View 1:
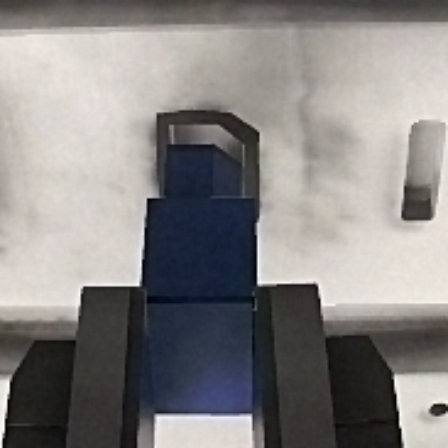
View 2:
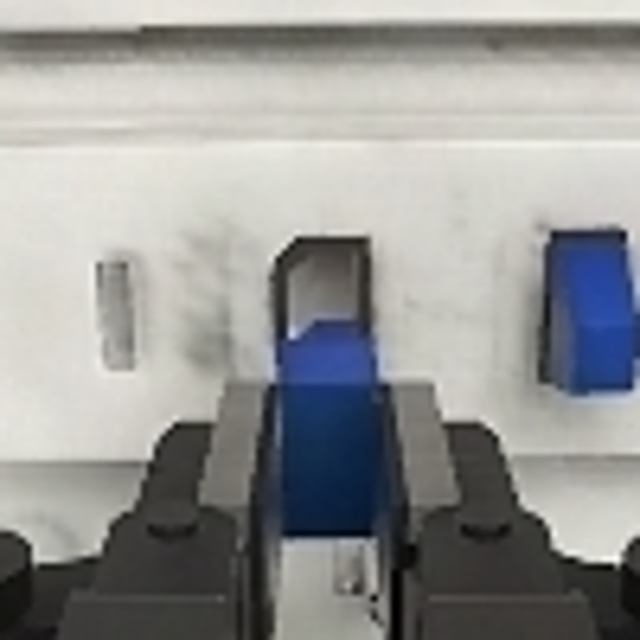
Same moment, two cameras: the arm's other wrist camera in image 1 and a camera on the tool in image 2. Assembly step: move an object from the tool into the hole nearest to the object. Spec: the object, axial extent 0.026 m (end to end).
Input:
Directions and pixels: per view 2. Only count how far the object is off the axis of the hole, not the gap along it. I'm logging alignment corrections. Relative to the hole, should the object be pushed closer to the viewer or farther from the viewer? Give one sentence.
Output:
It should be pushed closer to the viewer.

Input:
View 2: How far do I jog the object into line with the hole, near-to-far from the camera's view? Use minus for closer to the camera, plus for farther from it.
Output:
-5.4 mm

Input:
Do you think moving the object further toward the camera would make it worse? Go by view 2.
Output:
No

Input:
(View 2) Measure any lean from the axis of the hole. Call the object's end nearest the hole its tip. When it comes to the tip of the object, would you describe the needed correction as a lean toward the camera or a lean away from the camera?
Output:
Toward

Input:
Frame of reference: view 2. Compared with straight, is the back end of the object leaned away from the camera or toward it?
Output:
Toward the camera

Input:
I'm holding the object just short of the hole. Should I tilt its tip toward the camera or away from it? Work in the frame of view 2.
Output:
Toward the camera.
